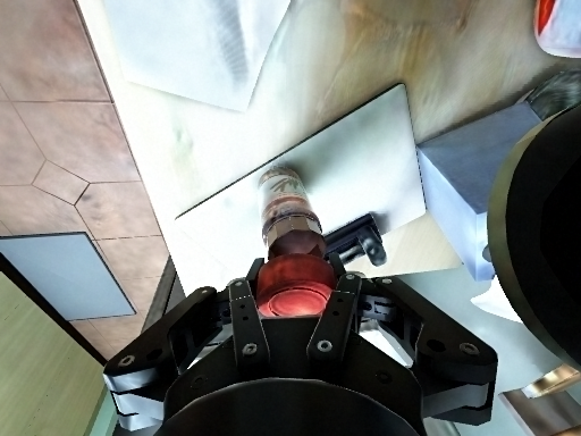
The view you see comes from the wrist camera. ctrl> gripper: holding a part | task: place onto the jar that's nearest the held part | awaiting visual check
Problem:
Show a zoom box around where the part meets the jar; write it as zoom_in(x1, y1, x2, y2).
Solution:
zoom_in(230, 180, 370, 320)
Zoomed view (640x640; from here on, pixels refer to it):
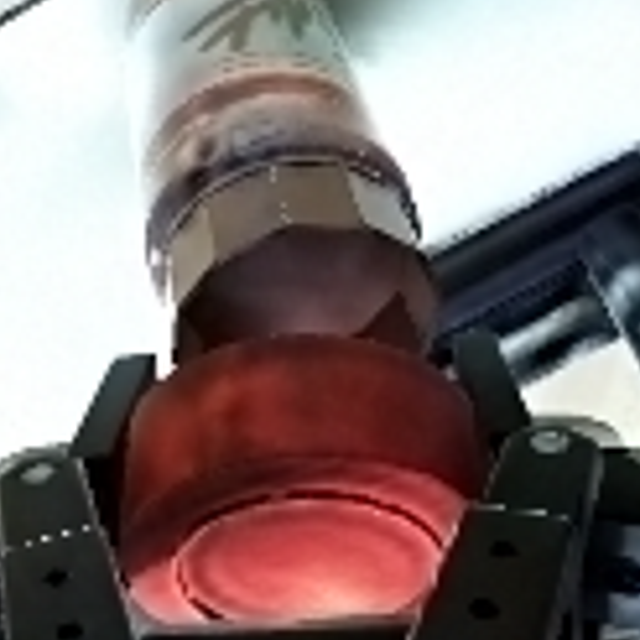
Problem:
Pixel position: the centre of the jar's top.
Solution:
[308, 330]
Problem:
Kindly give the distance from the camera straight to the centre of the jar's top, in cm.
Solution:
17.9 cm
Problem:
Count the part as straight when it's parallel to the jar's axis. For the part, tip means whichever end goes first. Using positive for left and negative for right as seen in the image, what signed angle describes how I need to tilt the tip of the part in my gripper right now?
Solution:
10°
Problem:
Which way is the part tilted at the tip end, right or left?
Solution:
Right
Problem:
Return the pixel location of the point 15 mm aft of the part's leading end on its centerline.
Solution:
[306, 538]
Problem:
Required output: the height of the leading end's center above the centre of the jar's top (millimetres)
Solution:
23.6 mm
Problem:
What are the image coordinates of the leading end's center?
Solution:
[303, 451]
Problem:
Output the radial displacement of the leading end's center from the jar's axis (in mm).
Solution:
6.0 mm
